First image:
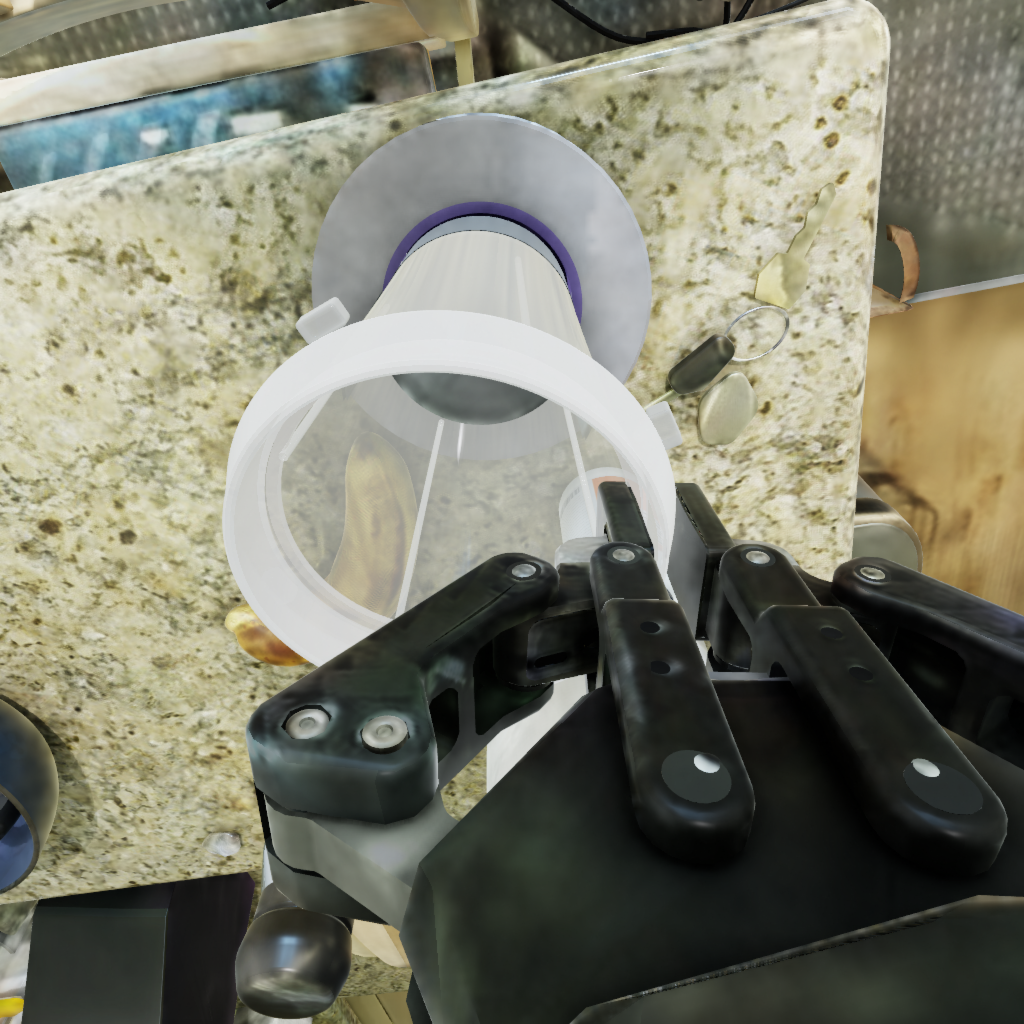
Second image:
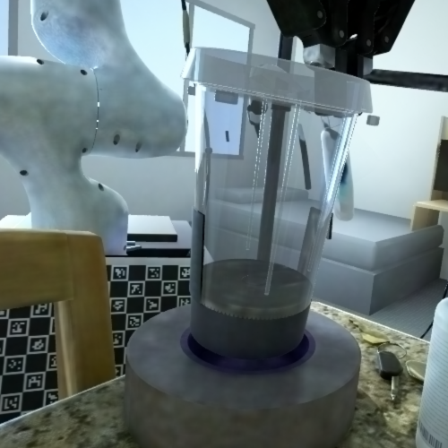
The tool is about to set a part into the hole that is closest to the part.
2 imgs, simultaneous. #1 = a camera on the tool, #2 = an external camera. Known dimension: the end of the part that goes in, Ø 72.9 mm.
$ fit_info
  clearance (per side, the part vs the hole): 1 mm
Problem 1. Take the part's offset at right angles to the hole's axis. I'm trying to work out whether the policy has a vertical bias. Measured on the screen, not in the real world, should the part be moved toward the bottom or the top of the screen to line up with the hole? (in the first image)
Bottom
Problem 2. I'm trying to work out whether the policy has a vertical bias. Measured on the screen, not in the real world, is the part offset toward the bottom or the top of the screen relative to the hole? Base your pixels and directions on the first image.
Top
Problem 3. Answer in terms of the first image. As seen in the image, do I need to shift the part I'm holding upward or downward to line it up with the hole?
downward
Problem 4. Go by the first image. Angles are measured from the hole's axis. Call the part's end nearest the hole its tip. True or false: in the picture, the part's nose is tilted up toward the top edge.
True
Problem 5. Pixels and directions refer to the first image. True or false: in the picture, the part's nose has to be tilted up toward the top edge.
False
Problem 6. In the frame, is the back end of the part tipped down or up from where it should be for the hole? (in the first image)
down
